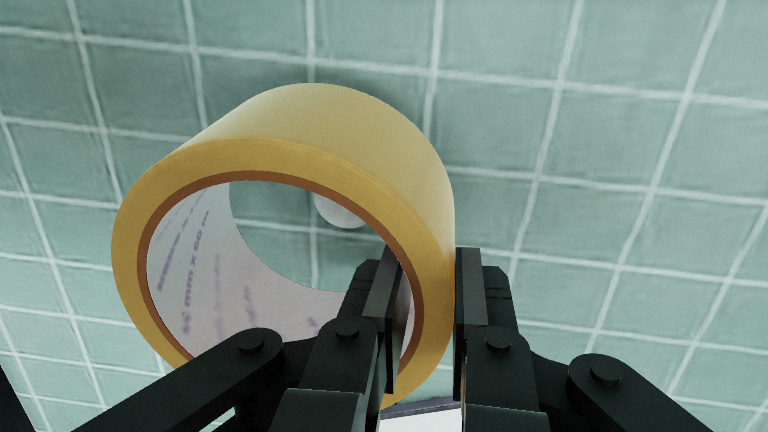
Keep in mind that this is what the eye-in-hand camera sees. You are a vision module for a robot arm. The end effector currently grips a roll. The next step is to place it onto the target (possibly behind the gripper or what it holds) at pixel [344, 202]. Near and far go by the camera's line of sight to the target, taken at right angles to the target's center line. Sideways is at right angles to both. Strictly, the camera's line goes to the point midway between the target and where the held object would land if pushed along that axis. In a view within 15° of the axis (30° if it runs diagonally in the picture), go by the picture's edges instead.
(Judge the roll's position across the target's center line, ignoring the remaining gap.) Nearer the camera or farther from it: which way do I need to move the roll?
Farther from it.
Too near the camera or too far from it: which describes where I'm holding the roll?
Too near the camera.
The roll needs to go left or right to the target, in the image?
Right
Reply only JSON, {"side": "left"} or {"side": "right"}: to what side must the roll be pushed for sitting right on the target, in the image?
{"side": "right"}
